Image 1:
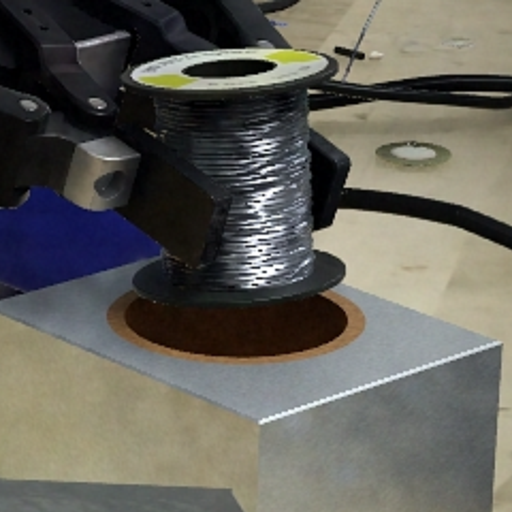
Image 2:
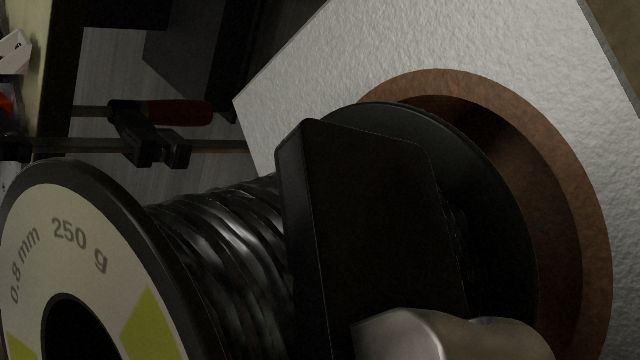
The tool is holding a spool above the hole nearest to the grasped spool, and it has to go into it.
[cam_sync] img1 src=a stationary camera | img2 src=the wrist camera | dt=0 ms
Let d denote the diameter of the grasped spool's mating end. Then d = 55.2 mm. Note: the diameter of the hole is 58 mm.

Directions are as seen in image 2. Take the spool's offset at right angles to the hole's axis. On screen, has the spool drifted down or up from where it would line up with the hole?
Up
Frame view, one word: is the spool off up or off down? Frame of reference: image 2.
up
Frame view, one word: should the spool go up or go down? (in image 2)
down
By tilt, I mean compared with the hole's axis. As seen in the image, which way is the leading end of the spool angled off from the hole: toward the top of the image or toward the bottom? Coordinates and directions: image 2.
top
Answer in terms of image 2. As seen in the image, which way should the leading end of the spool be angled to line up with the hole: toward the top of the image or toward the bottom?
bottom
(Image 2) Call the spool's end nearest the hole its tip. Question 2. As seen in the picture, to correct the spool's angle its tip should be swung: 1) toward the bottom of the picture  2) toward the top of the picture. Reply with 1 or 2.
1
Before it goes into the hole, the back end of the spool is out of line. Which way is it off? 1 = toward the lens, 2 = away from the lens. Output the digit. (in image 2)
1
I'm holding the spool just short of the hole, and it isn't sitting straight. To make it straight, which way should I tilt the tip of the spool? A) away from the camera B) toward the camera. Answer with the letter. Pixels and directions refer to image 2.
B
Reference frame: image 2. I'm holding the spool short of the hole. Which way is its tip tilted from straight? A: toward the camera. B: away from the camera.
B
